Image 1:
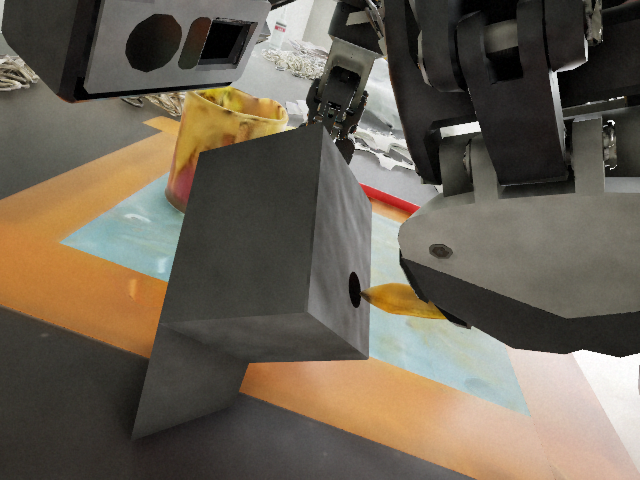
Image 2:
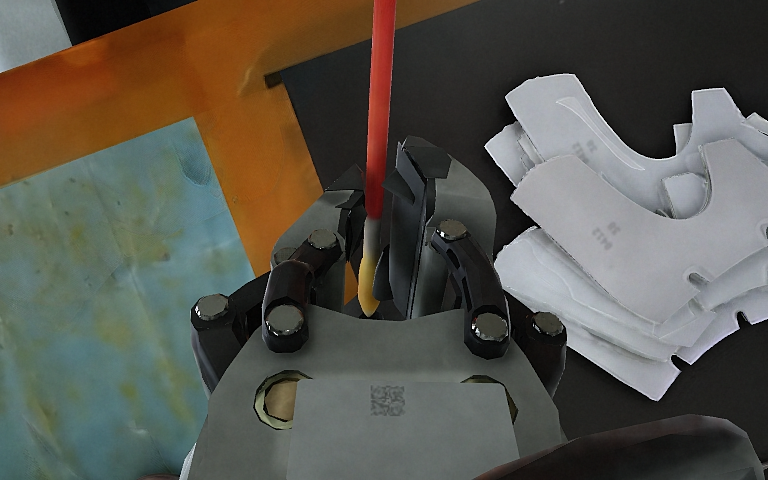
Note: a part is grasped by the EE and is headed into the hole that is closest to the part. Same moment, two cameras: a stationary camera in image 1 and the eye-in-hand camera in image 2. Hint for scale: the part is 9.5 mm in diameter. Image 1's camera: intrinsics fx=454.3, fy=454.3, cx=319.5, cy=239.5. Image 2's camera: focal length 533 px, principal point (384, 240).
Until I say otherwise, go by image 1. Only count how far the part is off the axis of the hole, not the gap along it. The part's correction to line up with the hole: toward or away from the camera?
Toward
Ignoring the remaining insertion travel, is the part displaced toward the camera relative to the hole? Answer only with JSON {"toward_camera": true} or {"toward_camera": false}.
{"toward_camera": false}
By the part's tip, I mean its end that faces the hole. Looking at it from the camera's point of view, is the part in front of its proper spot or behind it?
behind
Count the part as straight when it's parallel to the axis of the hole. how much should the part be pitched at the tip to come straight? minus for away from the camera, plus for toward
+7°
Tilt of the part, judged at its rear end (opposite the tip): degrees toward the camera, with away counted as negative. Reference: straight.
7°
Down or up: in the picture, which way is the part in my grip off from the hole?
down
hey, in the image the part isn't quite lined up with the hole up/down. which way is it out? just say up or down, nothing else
down
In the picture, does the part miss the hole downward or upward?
It misses downward in the picture.
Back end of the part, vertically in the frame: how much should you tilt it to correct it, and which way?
12°, up
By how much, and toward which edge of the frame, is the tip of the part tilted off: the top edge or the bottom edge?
12° toward the top edge
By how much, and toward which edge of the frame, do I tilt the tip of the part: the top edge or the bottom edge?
12° toward the bottom edge
